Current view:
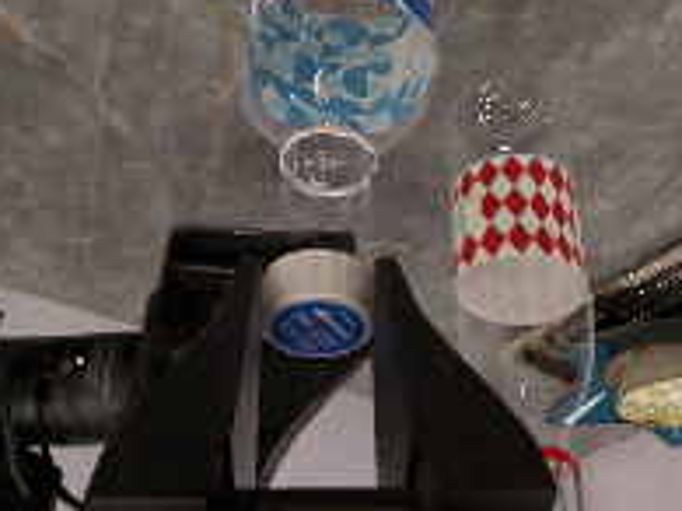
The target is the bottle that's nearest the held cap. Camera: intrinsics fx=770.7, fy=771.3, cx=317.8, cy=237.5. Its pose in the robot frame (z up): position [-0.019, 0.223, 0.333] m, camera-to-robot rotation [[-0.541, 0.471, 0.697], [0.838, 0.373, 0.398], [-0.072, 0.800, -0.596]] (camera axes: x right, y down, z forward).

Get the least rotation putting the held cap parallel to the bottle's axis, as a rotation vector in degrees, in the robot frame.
[1, 5, 0]
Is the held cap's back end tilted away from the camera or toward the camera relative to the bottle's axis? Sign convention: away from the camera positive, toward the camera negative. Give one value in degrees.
-3.6
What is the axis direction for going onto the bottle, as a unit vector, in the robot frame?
[0.00, 0.00, -1.00]
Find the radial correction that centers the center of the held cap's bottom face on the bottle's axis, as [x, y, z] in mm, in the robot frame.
[0.1, 0.0, 0.0]
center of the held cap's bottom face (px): [318, 284]
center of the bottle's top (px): [324, 203]
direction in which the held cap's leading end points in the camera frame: [0.00, -0.76, 0.64]
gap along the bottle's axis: 28.3 mm
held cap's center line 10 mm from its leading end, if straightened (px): [315, 315]
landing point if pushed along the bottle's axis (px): [325, 203]
